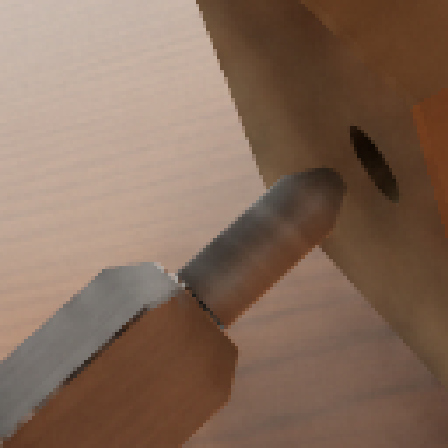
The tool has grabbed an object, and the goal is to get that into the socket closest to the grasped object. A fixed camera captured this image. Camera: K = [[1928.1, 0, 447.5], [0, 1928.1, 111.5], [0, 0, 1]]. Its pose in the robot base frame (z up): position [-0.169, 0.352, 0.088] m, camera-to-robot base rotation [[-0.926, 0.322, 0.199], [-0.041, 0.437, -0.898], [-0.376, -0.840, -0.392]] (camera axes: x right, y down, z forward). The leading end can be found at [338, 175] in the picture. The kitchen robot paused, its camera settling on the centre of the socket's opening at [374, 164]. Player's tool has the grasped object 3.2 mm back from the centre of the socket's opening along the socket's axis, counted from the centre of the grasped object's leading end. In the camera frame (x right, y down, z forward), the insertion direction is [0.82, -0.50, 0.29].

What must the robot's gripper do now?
Tilt the object's back end 11° up in the image and 4° closer to the camera, pivoting on its leading end. Move the object 0.1 cm down in the image and 0.1 cm farther from the camera. Then guide it straight in.

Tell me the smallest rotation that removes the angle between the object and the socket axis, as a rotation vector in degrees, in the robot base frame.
[6, -10, -1]

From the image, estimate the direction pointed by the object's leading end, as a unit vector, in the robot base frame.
[-0.84, -0.51, 0.20]

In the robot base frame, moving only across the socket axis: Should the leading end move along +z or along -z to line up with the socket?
-z

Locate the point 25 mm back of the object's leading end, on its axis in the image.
[82, 411]

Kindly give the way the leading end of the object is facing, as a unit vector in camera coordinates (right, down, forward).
[0.72, -0.66, 0.21]

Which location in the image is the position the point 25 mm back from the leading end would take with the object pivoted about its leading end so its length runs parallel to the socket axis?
[41, 356]

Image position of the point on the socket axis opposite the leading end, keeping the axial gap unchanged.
[339, 185]

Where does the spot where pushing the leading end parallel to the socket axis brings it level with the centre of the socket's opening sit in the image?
[373, 154]
